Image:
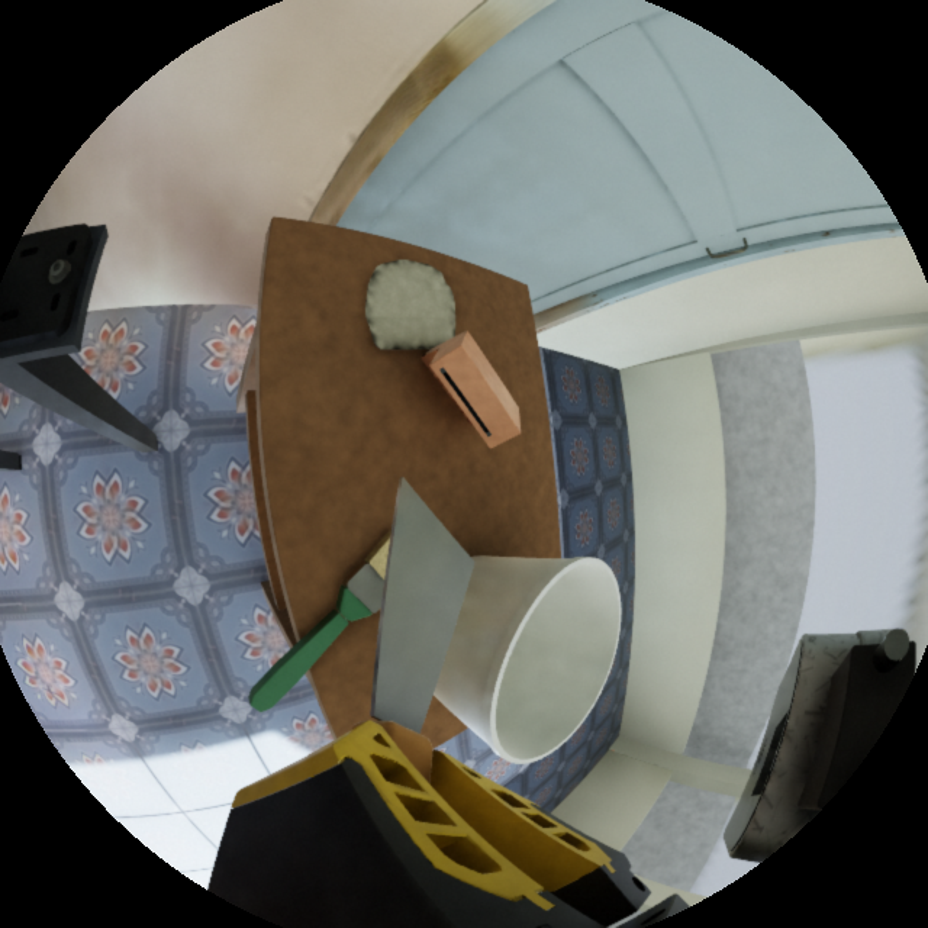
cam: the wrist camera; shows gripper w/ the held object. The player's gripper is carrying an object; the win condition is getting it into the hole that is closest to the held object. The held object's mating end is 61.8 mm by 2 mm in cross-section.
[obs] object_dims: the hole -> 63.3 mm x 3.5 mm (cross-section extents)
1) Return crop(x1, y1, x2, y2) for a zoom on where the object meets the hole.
crop(240, 310, 770, 840)
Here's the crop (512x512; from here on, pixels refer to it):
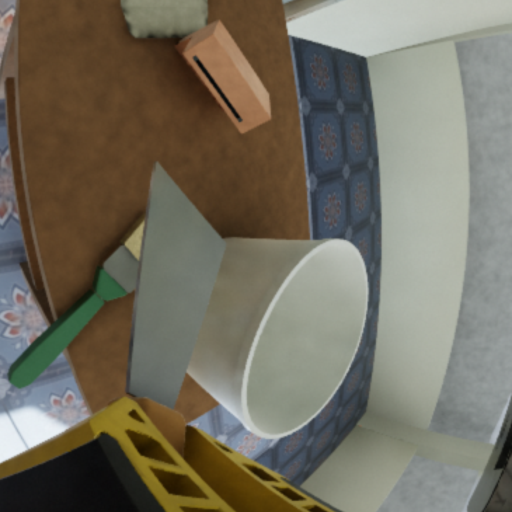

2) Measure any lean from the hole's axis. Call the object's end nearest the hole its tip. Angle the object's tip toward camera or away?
toward

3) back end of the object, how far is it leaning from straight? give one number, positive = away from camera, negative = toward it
-6°
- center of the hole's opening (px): (218, 90)
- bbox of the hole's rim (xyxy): [195, 59, 240, 118]
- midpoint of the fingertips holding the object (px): (145, 421)
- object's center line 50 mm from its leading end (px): (175, 285)

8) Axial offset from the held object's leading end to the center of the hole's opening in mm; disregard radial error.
Hard to tell from this far: roughly 134 to 163 mm. A closer look would settle it.
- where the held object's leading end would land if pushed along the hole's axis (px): (217, 90)
